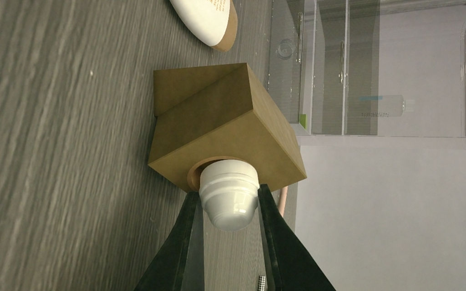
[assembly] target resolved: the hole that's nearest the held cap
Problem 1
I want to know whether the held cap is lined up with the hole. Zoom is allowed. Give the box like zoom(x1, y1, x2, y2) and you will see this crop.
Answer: zoom(140, 100, 300, 260)
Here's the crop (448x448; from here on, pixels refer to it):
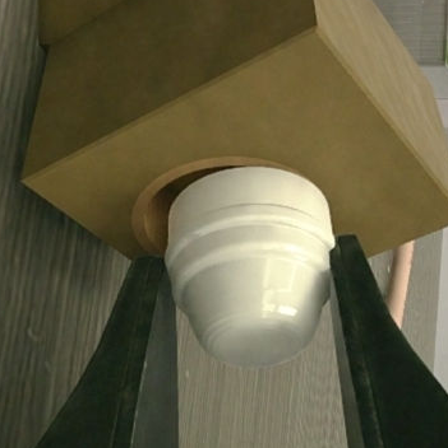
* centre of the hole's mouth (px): (231, 222)
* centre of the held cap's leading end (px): (249, 217)
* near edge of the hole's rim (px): (228, 165)
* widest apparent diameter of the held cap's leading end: 160 px
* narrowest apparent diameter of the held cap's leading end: 96 px
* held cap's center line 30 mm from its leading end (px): (256, 347)
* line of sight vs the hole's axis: 52 degrees
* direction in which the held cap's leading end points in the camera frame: [-0.06, -0.73, 0.69]
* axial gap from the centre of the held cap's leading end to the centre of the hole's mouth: 0.5 mm
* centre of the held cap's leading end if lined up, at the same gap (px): (231, 224)
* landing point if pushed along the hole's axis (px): (249, 216)
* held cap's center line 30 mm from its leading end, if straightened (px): (254, 345)
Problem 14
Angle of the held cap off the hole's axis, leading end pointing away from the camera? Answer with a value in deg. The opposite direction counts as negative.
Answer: -1
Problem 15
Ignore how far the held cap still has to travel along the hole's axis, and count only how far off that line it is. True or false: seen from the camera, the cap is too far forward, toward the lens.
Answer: True
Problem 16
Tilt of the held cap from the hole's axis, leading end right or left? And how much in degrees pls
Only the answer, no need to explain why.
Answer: left, 1 degree
